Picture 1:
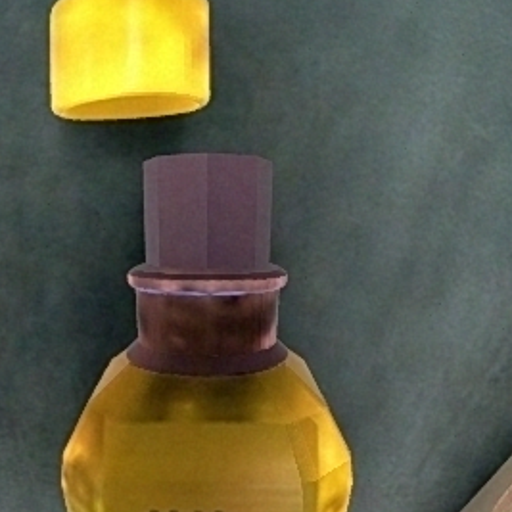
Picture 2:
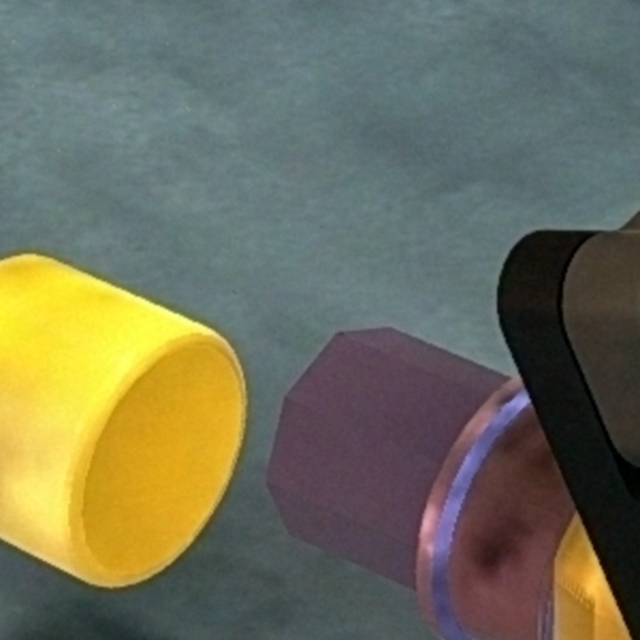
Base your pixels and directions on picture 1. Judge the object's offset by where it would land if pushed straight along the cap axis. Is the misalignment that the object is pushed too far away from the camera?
No
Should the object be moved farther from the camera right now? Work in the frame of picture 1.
Yes
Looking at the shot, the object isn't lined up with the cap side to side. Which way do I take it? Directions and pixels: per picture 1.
Left
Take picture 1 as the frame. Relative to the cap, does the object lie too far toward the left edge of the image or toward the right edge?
It lies too far toward the right edge.
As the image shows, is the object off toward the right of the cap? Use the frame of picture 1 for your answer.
Yes
